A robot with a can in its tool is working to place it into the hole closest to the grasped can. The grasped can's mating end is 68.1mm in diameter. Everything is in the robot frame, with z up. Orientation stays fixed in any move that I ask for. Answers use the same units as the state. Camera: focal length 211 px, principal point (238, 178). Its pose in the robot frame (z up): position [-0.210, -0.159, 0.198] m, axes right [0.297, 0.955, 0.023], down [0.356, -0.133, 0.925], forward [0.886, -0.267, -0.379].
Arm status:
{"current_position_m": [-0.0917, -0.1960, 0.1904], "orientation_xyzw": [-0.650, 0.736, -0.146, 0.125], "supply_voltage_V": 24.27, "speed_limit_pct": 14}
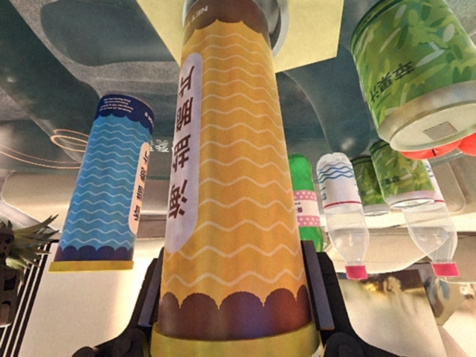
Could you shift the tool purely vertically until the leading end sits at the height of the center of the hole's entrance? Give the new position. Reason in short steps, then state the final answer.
Now at [-0.0917, -0.1960, 0.1904]
Move by [0.0000, 0.0000, -0.0023]
x: -0.0917 + 0.0000 = -0.0917
y: -0.1960 + 0.0000 = -0.1960
z: 0.1904 - 0.0023 = 0.1881
Answer: [-0.0917, -0.1960, 0.1881]
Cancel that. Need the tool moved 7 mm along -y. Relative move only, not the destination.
[0.0000, -0.0070, 0.0000]
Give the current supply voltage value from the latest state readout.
24.27 V
